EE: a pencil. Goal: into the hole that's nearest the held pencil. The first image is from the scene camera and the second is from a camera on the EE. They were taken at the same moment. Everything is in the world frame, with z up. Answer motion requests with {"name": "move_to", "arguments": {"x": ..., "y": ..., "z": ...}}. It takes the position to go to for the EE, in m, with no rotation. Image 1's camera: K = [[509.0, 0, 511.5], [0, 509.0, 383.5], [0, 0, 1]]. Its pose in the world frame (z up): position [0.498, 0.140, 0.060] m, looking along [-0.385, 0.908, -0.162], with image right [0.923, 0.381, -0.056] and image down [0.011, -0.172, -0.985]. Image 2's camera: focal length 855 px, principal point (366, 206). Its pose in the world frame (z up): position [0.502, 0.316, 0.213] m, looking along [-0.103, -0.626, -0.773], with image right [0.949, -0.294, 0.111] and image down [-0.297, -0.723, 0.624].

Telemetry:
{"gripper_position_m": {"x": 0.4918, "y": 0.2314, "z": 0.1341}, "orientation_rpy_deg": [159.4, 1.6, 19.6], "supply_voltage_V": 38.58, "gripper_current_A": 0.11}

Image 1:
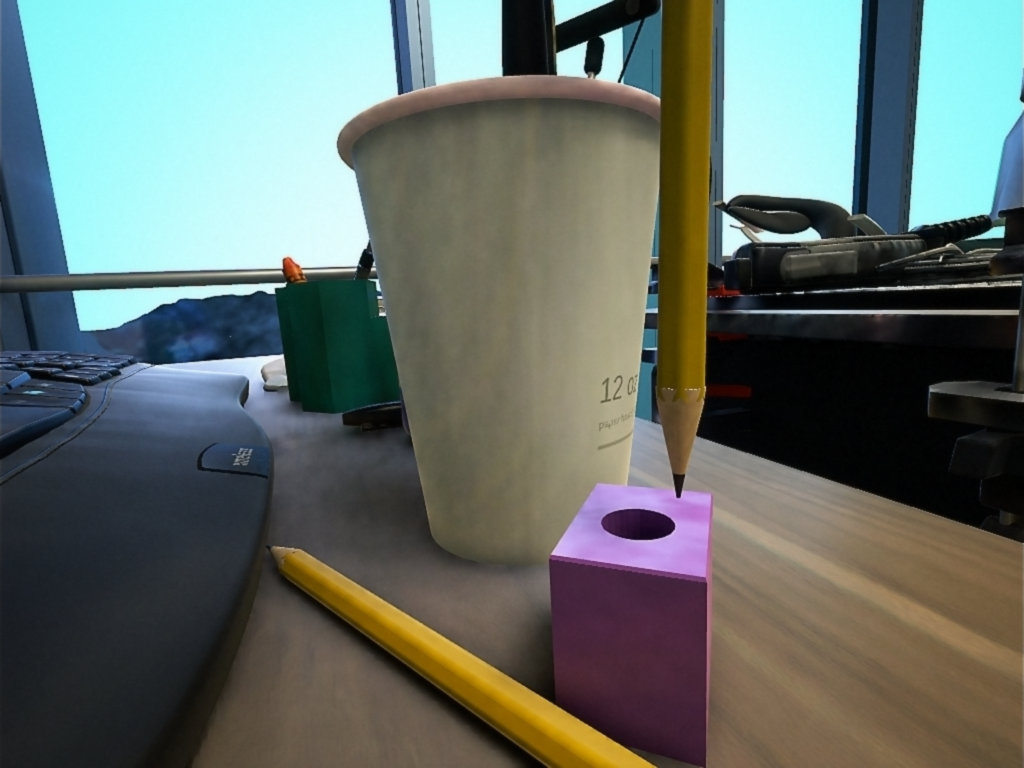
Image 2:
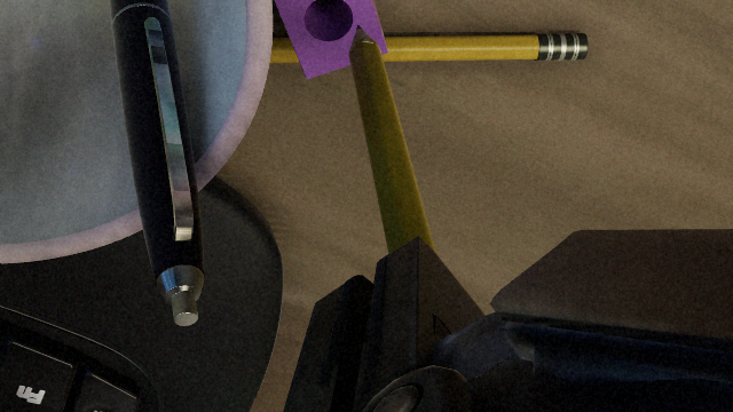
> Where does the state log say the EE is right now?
{"x": 0.4918, "y": 0.2314, "z": 0.1341}
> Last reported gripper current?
0.11 A
